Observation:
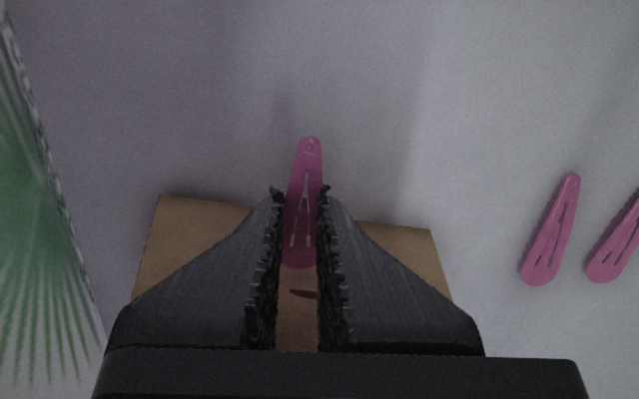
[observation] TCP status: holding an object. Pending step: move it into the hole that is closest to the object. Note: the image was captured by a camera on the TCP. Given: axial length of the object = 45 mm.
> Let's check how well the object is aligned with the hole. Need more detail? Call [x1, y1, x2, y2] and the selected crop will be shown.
[200, 90, 420, 310]
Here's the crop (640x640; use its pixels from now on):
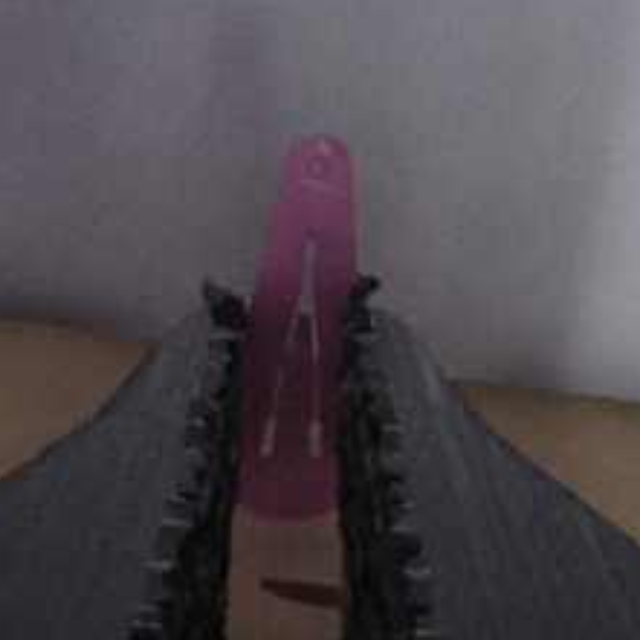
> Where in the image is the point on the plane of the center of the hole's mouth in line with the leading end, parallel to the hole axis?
[273, 567]
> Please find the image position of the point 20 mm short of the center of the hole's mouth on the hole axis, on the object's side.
[370, 428]
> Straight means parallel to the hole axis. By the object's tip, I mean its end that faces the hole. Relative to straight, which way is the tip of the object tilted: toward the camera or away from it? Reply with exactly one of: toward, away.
away
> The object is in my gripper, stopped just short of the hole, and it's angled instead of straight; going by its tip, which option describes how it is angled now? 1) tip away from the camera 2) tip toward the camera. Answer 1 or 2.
1
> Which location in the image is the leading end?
[284, 519]
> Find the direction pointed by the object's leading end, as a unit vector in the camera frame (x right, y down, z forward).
[-0.09, 0.73, 0.68]
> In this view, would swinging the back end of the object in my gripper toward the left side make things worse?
Yes
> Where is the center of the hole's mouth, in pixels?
[330, 596]
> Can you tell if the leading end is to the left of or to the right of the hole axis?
left
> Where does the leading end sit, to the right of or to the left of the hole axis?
left
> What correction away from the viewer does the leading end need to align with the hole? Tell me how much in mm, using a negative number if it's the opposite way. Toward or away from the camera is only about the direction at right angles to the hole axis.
-2.4
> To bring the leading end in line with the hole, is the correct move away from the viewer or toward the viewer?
toward
